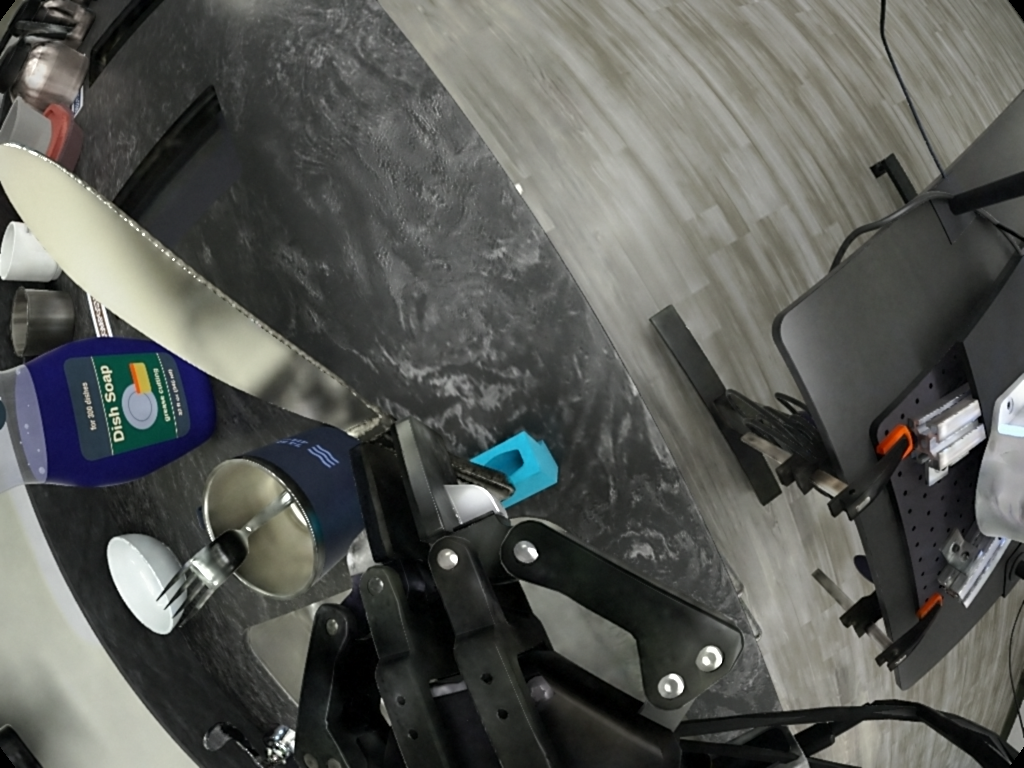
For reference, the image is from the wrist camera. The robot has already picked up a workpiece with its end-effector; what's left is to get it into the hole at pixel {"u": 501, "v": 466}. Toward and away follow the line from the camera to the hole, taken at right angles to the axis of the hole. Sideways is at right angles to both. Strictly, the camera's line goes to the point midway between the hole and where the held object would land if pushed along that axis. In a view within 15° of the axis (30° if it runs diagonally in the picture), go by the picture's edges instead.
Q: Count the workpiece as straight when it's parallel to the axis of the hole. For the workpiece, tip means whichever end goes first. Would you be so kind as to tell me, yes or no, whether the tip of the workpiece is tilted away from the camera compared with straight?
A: Yes

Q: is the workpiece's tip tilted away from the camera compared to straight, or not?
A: yes

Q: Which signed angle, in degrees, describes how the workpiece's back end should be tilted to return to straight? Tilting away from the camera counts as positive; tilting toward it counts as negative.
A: +4°

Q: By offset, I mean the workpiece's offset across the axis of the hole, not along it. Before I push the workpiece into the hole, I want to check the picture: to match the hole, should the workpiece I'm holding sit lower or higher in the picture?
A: higher

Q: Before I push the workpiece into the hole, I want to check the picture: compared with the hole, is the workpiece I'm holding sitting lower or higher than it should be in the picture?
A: lower

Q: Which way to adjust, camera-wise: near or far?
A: Far.

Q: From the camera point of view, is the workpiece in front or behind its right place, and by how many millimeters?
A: In front, 15.9 mm
